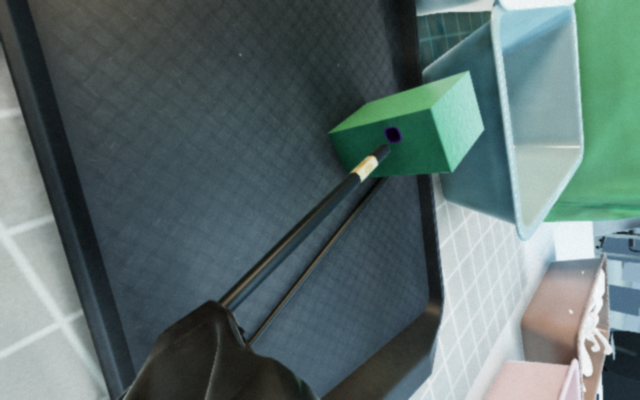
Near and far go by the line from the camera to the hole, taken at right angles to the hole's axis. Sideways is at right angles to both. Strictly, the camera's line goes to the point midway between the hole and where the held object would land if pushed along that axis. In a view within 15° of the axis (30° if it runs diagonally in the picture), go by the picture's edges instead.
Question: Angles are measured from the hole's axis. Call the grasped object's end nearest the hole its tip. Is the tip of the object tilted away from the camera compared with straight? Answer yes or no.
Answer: yes
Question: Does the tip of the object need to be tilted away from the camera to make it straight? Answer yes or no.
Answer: no
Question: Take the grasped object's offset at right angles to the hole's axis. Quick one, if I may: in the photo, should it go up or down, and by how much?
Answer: Up, 2.8 mm
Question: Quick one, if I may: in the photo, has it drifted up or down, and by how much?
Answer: Down, 2.8 mm
